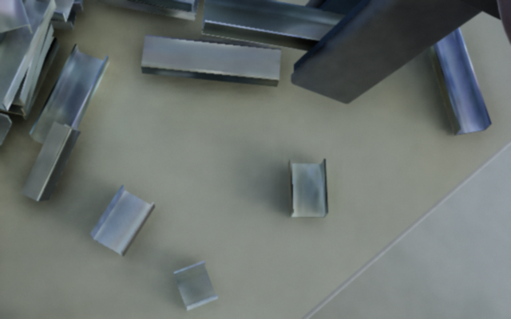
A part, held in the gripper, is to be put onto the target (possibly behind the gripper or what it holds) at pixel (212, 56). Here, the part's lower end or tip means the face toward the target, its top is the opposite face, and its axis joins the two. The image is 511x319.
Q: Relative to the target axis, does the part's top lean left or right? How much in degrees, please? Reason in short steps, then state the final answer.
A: Lower end at [283, 32]
10 mm back along its center line: [292, 11]
If it were straight, that would be at [288, 15]
The difference has a component of 3.6 px right
At about 3.37 px/mm, that's 3.6 / 3.37 = 1.1 mm
Its top leans asin(1.1 / 10) = 6° that way, so its lower end points left
=> Right, 6 degrees

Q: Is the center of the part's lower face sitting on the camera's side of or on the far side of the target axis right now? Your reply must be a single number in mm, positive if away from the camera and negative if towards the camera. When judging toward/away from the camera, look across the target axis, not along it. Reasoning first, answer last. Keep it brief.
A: Lower end at [283, 32], target at [212, 56]
Gap along the axis ≈ 34.4 mm
Pushed straight on, it lands at [271, 80]
Its miss has a component of 13.8 px towards the camera
Scale that way ≈ 2.54 px/mm
Offset = 13.8 / 2.54 = 5.4 mm
=> -5.4

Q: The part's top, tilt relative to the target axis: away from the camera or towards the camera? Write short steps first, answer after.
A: Lower end at [283, 32]
10 mm back along its center line: [292, 11]
If it were straight, that would be at [288, 15]
The difference has a component of 5.3 px away from the camera
At about 2.93 px/mm, that's 5.3 / 2.93 = 1.8 mm
Its top leans asin(1.8 / 10) = 10° that way, so its lower end points towards the camera
=> Away

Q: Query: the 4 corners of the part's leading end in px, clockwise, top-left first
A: [204, 2], [360, 29], [362, 61], [201, 34]

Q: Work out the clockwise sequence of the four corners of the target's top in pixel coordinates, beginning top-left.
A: [144, 33], [281, 47], [279, 79], [140, 65]

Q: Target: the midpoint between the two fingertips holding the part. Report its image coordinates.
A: [320, 61]

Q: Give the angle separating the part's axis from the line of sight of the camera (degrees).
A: 42 degrees

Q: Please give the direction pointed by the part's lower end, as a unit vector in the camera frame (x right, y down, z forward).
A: [-0.22, 0.48, 0.85]

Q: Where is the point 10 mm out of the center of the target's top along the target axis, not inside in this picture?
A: [213, 42]

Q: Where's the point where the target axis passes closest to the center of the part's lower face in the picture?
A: [216, 5]
